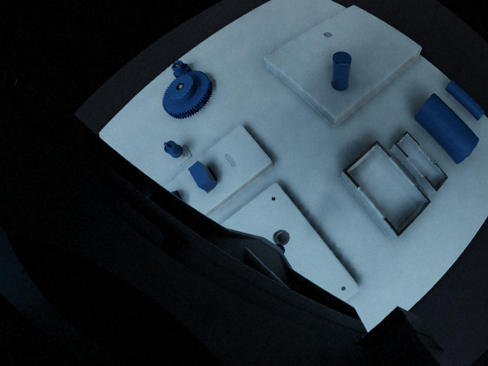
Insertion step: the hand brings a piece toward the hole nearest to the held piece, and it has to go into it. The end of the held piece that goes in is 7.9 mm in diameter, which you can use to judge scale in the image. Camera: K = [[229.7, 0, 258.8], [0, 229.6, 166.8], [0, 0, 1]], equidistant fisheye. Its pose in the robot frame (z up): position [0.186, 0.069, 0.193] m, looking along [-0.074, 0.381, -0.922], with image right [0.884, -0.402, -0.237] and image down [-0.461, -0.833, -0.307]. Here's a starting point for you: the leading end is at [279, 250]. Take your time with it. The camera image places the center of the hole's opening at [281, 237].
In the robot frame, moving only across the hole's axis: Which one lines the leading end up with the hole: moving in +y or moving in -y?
+y

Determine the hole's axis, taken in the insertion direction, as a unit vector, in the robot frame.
[0.00, 0.00, -1.00]

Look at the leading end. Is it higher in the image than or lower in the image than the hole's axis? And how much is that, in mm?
lower, 8 mm

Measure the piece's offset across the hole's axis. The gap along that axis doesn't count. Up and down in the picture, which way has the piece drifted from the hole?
Down

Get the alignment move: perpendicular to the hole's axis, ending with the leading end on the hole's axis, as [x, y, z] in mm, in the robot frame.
[0.2, 9.0, 0.0]
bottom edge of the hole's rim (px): [281, 243]
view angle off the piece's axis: 25 degrees
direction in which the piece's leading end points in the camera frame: [0.48, 0.24, 0.84]
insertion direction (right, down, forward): [0.24, 0.31, 0.92]
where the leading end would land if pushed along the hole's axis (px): [285, 248]
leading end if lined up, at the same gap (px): [273, 237]
